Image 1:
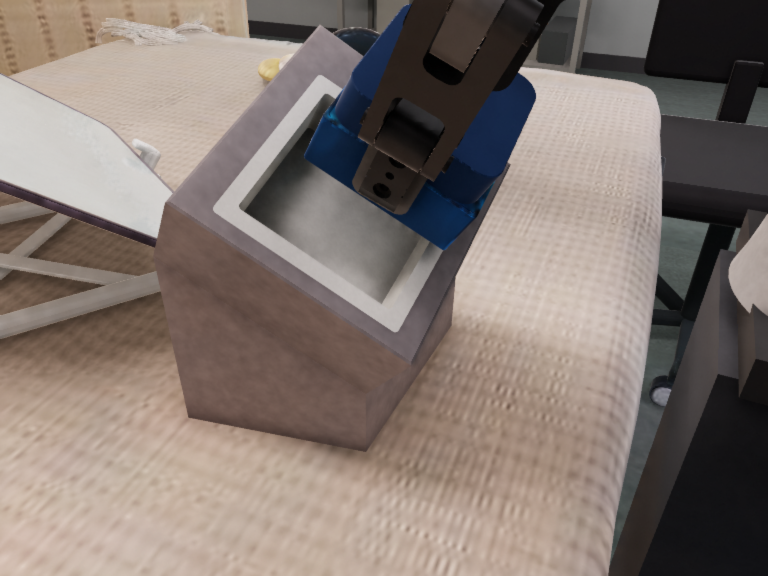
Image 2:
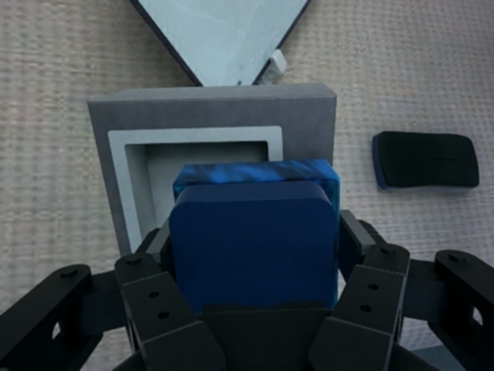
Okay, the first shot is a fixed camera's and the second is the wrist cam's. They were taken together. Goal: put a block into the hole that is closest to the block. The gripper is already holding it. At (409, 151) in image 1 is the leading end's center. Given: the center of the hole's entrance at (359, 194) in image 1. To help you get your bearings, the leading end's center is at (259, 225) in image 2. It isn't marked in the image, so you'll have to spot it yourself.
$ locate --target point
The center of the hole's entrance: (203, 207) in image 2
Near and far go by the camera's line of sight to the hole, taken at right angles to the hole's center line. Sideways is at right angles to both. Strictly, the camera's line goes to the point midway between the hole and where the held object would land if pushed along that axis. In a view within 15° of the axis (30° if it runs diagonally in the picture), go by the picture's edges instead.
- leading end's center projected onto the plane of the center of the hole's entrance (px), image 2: (259, 220)
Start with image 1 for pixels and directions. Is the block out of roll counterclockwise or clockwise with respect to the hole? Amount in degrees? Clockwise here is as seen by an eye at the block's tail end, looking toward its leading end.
0°
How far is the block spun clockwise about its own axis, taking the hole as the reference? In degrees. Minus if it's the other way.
0
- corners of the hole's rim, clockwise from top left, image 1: (328, 88), (461, 184), (393, 312), (236, 206)
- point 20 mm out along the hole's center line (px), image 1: (379, 167)
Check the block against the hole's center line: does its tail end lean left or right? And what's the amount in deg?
left, 3°
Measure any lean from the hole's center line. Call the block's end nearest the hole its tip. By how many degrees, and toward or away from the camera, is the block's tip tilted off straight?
4 degrees, toward the camera.
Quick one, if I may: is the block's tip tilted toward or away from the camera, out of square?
Toward
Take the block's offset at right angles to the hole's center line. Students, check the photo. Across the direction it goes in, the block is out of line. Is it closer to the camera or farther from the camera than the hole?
Farther
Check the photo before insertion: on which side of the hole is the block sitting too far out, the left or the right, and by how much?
The right, 5 mm
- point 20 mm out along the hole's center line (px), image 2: (195, 228)
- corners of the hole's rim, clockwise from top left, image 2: (123, 143), (273, 140), (274, 264), (145, 263)
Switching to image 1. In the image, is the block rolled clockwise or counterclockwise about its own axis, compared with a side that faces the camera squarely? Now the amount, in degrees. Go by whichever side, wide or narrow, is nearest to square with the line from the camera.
counterclockwise, 2°
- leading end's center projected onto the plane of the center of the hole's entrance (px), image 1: (403, 158)
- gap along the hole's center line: 5 mm
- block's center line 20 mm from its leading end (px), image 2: (260, 247)
